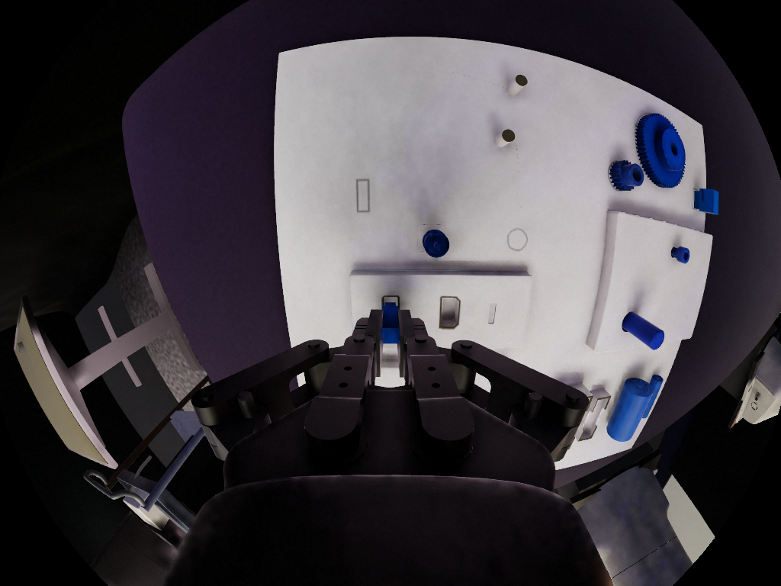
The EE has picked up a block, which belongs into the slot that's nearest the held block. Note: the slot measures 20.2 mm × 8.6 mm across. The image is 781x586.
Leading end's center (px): (390, 315)

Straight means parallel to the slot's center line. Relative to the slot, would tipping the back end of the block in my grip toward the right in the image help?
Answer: No

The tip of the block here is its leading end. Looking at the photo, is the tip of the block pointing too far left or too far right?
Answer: It's pointing too far left.

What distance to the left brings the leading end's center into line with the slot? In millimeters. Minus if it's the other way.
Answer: +0.1
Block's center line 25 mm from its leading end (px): (391, 335)
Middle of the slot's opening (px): (391, 312)

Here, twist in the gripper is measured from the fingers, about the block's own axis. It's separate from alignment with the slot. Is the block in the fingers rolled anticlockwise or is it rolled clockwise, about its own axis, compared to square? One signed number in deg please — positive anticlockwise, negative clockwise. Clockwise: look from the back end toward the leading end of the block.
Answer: +2

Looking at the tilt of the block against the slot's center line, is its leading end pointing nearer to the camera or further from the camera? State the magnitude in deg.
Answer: Nearer, 2 degrees
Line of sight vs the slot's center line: 22 degrees
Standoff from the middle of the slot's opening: 3.9 mm
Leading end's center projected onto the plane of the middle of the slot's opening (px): (391, 313)
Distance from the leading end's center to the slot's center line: 0.5 mm
